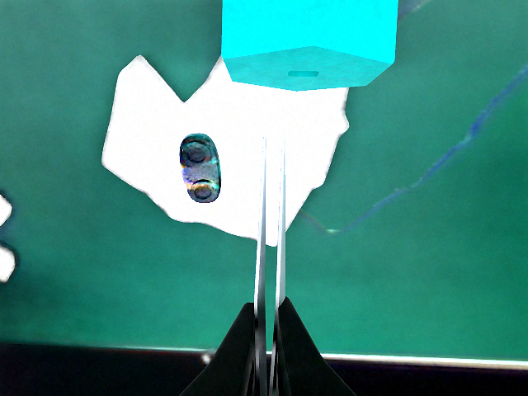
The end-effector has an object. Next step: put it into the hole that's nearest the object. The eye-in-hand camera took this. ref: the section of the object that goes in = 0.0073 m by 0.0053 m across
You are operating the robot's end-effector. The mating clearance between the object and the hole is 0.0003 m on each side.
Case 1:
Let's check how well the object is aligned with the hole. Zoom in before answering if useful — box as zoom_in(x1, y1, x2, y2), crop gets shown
zoom_in(150, 20, 390, 260)
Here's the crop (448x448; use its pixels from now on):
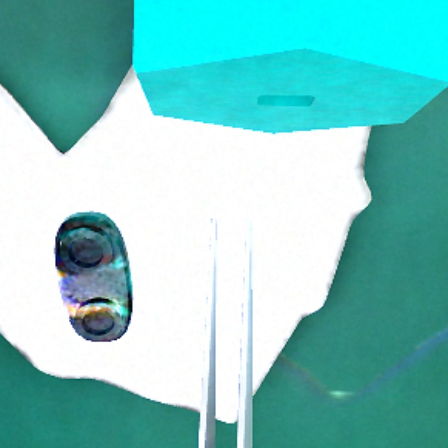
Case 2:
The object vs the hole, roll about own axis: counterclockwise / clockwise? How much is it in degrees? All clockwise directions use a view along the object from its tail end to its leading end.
14.8 degrees counterclockwise
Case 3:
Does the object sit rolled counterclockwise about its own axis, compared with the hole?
yes
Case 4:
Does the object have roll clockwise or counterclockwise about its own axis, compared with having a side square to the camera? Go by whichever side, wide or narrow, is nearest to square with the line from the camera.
counterclockwise
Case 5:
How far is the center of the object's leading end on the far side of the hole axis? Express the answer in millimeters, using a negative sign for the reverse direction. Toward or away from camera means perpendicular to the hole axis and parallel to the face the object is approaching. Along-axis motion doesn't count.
0.3
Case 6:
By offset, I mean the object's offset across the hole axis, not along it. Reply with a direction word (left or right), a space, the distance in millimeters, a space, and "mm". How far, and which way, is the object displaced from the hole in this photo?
left 7.1 mm
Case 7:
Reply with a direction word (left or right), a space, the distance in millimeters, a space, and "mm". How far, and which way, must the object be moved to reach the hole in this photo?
right 7.1 mm
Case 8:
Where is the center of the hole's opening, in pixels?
[285, 100]
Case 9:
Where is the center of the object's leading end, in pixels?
[231, 217]
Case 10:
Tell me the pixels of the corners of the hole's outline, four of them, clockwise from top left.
[258, 94], [316, 96], [310, 106], [256, 105]
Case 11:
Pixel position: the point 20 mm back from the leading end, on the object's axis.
[227, 354]
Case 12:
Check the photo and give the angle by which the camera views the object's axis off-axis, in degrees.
84.8
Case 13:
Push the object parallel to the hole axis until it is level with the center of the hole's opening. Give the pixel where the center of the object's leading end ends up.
[235, 100]
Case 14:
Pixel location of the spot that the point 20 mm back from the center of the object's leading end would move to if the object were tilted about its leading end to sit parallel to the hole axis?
[226, 354]
